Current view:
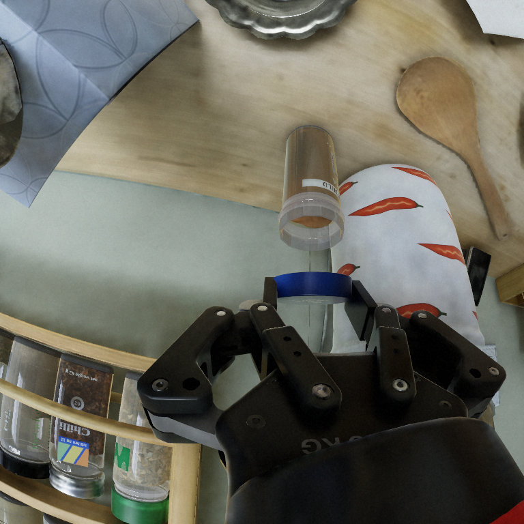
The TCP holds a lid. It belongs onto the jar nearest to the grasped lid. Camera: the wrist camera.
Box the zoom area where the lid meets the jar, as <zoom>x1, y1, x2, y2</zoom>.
<zoom>230, 190, 370, 330</zoom>
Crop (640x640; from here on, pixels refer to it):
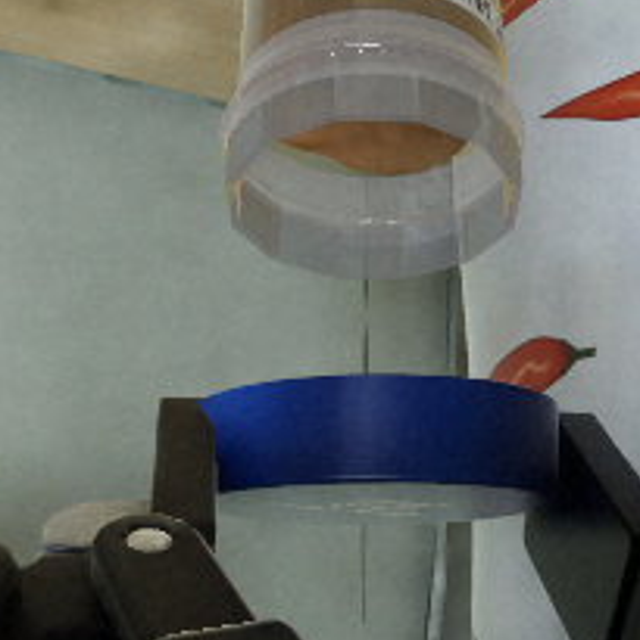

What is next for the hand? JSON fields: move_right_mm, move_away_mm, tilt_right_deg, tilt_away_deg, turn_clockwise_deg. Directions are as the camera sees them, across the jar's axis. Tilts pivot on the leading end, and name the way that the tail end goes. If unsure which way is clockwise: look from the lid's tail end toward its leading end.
{"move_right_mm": -0.2, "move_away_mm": -2.5, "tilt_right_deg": -1, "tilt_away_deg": -13, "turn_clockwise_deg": 0}

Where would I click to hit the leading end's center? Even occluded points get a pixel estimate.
(375, 413)

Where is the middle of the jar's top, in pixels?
(373, 205)

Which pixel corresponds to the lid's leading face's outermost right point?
(558, 410)

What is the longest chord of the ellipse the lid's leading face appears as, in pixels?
367 px

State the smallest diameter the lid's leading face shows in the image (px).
72 px

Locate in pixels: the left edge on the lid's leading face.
(191, 415)

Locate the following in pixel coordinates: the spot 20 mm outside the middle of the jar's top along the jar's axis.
(374, 324)

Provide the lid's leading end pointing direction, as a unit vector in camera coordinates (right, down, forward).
[0.03, -0.97, 0.26]

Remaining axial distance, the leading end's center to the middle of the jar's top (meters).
0.033 m

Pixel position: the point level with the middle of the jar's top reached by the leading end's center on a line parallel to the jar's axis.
(374, 214)

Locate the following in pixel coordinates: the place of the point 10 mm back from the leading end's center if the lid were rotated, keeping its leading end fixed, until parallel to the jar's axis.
(374, 481)

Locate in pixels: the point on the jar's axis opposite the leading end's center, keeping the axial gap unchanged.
(374, 406)
